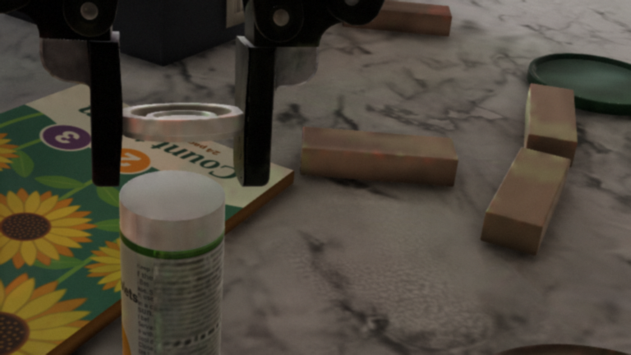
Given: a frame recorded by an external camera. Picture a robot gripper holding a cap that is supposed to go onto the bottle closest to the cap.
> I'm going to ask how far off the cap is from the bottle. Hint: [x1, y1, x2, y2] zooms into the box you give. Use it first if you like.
[40, 50, 300, 310]
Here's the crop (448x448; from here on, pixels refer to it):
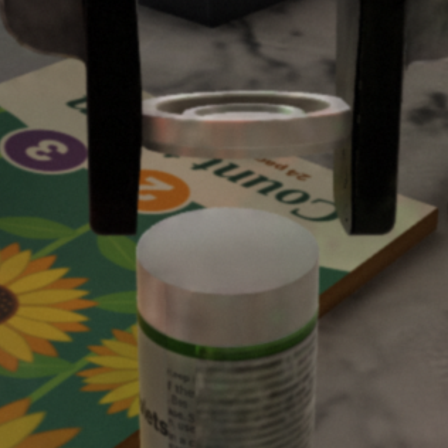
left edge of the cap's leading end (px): (139, 143)
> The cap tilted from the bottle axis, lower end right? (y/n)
yes
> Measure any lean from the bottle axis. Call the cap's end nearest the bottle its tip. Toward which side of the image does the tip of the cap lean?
Right
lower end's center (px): (244, 142)
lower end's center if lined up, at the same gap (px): (230, 136)
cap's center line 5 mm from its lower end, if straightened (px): (245, 112)
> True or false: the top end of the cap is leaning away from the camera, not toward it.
True
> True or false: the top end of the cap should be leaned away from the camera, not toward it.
False
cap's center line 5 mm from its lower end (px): (243, 110)
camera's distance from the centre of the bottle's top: 25.8 cm
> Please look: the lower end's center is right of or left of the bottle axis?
right
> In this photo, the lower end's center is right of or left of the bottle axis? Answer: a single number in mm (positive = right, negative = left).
2
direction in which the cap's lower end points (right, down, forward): [-0.01, 0.98, 0.21]
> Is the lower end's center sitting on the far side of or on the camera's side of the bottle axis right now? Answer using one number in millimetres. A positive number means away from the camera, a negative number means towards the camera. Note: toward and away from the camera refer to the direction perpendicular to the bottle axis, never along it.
-2
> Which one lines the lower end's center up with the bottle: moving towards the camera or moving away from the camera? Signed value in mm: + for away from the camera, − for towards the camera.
2
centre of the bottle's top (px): (228, 248)
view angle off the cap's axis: 80.7 degrees
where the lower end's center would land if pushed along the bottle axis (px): (242, 255)
